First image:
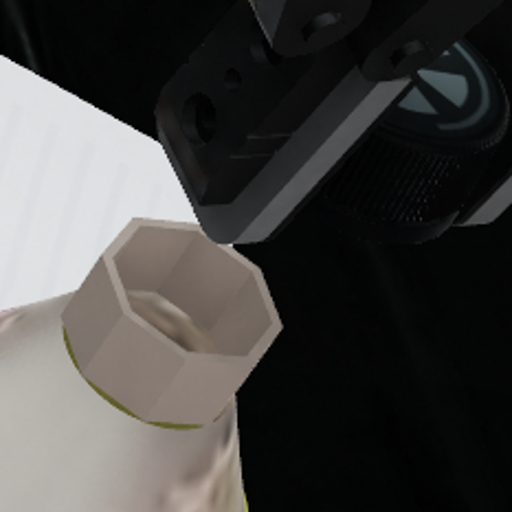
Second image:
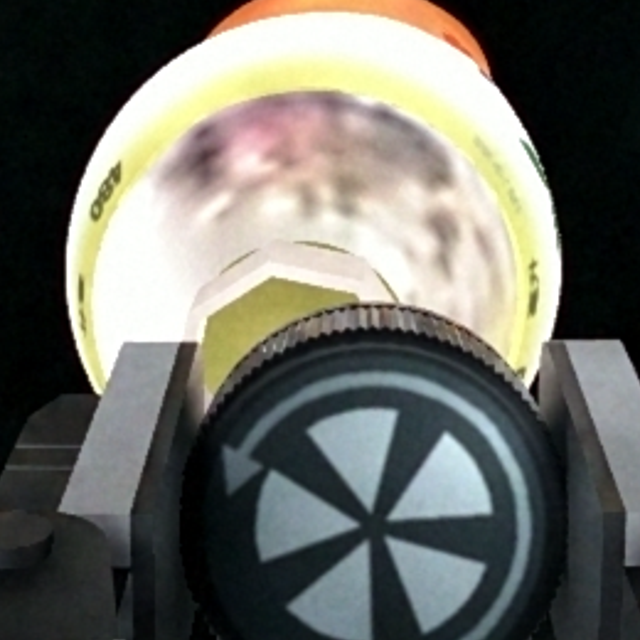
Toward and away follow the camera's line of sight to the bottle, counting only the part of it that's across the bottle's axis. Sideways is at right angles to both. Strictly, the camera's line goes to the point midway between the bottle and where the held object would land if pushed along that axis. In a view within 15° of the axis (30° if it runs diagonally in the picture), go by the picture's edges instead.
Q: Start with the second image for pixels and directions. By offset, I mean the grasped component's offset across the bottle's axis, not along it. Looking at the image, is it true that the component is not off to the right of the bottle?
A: No

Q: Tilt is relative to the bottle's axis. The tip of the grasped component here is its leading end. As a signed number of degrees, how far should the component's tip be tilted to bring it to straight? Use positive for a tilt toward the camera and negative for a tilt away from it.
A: +6°

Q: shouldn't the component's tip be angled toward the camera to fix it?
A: yes
